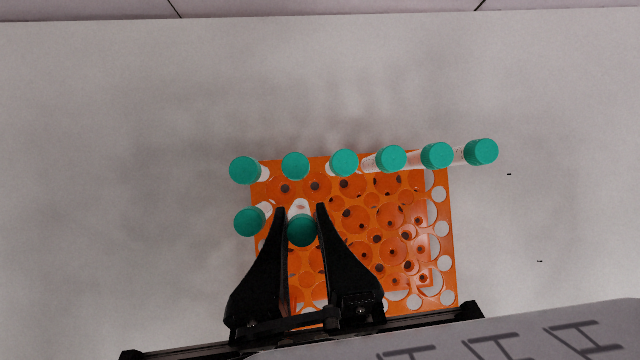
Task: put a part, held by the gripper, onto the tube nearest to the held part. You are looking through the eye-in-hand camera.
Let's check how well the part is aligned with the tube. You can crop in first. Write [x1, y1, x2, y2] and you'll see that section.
[240, 180, 340, 280]
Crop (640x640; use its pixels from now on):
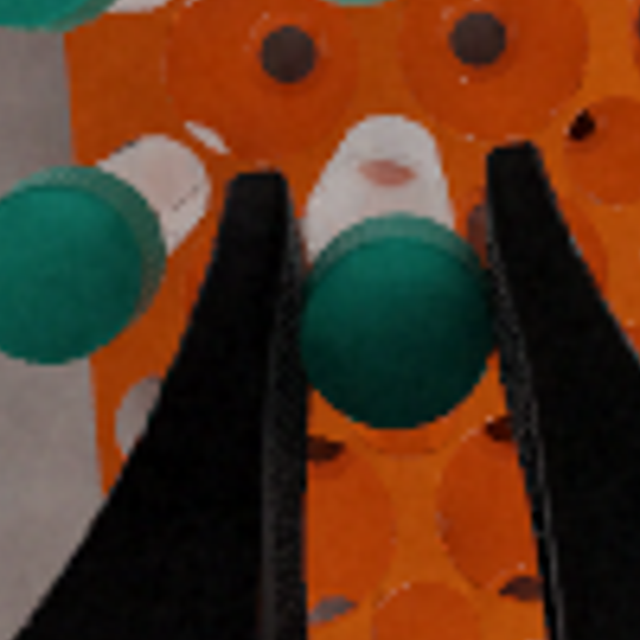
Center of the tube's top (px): (378, 224)
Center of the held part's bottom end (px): (398, 310)
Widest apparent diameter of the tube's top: 150 px
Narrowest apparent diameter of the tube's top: 146 px
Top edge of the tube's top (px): (378, 149)
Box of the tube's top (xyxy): [304, 151, 451, 298]
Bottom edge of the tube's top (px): (378, 299)
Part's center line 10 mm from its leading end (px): (396, 332)
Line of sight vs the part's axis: 13 degrees
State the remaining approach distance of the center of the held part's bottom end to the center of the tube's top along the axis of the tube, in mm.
Can't tell exactly when looking along the axis: about 0 to 15 mm. A side view would help.
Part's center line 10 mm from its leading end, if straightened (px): (397, 331)
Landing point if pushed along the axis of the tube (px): (398, 305)
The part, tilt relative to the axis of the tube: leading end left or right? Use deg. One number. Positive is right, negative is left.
0
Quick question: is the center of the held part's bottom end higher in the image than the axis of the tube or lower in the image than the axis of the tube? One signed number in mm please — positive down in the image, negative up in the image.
+9
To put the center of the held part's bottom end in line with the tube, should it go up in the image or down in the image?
Up
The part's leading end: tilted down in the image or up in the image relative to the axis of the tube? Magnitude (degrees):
Up, 1 degree
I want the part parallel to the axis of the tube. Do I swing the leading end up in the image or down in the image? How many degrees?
Down, 1 degree
